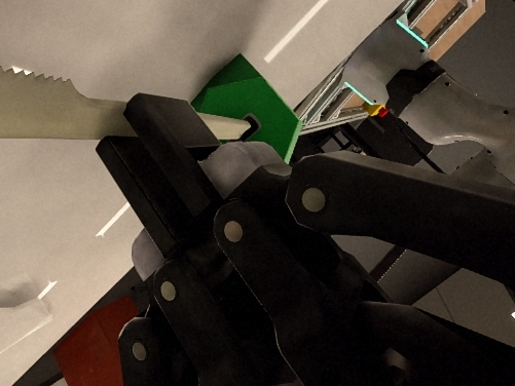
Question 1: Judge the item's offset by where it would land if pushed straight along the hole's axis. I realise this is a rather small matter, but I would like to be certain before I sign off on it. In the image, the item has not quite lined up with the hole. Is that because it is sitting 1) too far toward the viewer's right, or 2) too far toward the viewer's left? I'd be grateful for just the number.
1
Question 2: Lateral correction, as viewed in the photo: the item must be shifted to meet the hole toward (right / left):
Left
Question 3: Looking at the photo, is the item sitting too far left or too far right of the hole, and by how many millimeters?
Too far right, 2 mm
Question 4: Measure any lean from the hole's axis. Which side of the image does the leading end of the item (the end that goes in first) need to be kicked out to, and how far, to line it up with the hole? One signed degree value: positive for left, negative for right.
15°
